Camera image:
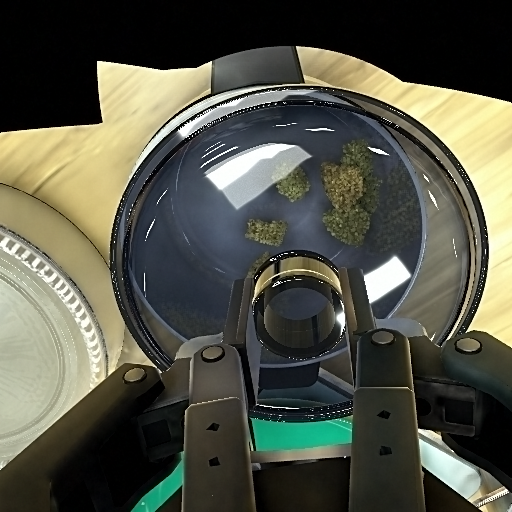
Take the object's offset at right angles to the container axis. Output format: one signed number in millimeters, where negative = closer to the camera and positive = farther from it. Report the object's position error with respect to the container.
-7.9
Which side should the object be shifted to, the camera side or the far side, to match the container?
The far side, 7.9 mm.
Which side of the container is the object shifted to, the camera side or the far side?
The camera side, 7.9 mm.
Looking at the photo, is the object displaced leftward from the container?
No
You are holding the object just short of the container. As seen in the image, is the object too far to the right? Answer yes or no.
Yes
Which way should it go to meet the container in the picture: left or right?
Left
